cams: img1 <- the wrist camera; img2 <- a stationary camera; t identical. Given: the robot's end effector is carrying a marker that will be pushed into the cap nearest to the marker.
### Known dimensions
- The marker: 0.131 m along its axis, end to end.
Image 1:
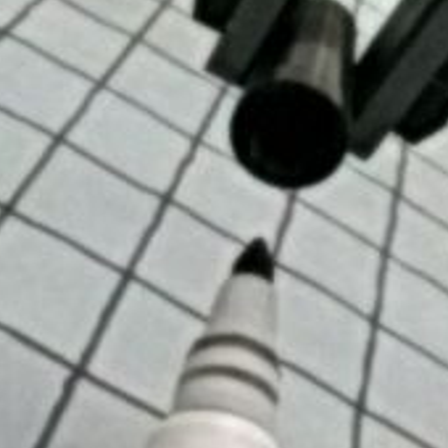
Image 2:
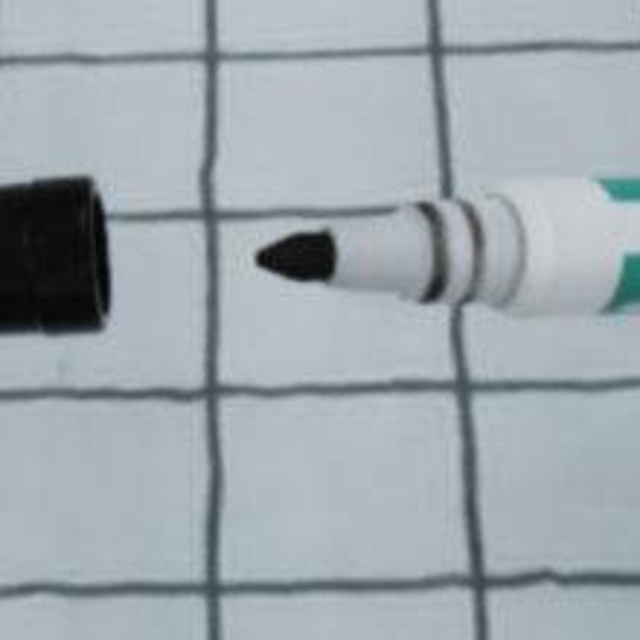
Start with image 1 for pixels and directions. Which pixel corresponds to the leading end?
(260, 240)

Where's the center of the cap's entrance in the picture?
(288, 138)

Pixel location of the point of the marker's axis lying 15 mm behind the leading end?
(239, 337)

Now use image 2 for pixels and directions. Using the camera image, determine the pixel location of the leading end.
(257, 258)

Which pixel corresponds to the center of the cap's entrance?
(101, 254)

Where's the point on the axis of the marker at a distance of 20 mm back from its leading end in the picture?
(423, 253)

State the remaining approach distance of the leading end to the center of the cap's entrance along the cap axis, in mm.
16 mm

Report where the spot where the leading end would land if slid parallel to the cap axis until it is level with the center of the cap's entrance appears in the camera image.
(110, 269)

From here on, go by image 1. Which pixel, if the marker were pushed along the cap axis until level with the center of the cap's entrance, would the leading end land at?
(274, 184)

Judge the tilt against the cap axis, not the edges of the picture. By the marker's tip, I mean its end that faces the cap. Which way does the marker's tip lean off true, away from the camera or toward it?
Toward

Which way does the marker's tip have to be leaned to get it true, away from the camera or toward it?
Away

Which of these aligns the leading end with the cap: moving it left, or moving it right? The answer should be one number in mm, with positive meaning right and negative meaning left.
0

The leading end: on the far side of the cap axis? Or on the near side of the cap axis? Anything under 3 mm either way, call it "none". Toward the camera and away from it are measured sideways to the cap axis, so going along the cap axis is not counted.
far side

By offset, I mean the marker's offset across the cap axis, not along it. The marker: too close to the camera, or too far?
Too far
